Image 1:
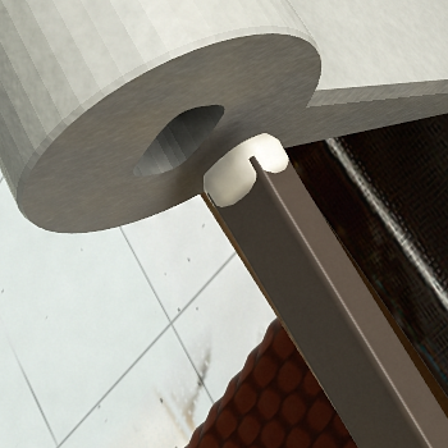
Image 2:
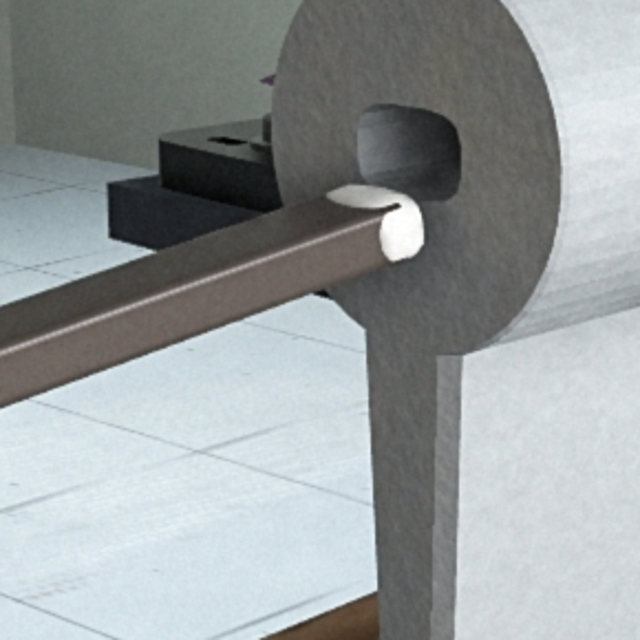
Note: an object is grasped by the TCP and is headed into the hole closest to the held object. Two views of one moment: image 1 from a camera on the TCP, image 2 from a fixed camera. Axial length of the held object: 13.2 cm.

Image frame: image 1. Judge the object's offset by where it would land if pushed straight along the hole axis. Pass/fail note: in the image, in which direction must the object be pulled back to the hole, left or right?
Left

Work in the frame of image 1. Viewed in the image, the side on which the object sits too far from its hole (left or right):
Right

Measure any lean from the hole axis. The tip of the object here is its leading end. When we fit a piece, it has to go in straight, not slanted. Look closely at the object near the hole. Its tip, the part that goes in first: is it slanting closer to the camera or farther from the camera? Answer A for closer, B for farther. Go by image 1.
A

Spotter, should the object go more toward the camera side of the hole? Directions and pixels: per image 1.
Yes
